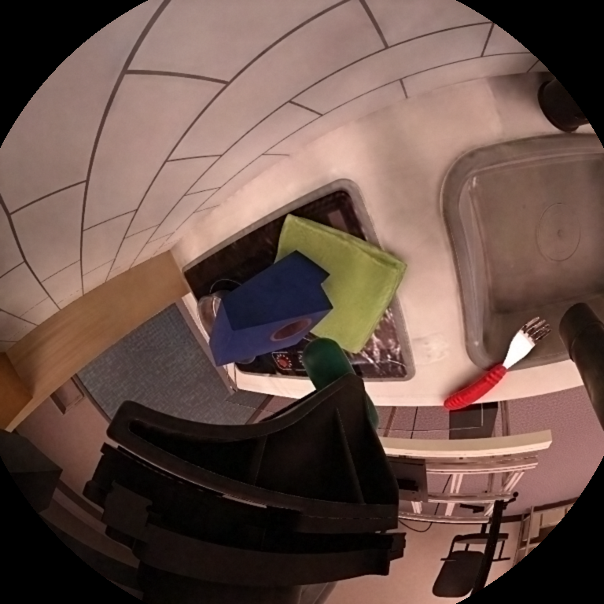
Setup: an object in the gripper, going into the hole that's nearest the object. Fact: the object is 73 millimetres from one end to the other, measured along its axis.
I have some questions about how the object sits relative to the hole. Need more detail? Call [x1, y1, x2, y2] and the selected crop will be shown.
[220, 270, 360, 410]
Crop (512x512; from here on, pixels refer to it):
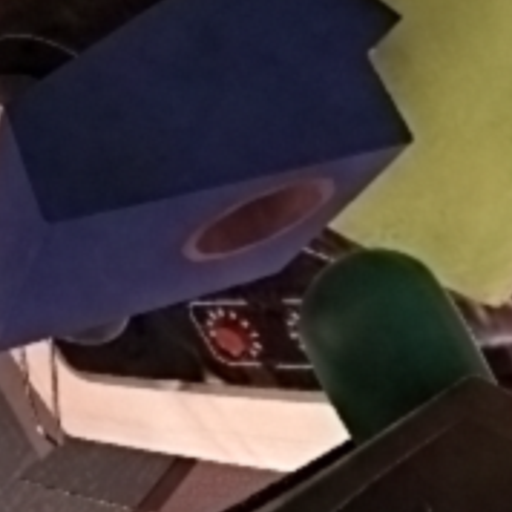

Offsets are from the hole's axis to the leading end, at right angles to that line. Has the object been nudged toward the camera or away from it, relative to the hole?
Toward it

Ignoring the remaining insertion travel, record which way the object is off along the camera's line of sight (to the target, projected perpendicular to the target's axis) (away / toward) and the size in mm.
Toward, 14.4 mm

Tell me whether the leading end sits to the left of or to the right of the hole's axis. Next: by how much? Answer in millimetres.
9.9 mm right

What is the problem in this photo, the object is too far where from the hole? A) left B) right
B

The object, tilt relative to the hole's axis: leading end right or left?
left

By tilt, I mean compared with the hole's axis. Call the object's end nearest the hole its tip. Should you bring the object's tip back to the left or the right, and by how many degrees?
The right, 2°

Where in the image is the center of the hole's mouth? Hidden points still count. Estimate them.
[259, 221]

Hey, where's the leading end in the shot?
[338, 258]

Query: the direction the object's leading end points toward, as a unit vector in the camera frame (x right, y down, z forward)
[-0.46, -0.83, 0.32]

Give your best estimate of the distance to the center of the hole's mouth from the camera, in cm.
16.6 cm

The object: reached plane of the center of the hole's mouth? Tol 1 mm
no

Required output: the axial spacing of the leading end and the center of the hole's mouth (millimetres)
16.5

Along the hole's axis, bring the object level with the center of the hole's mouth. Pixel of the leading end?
[297, 177]

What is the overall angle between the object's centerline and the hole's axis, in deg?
3
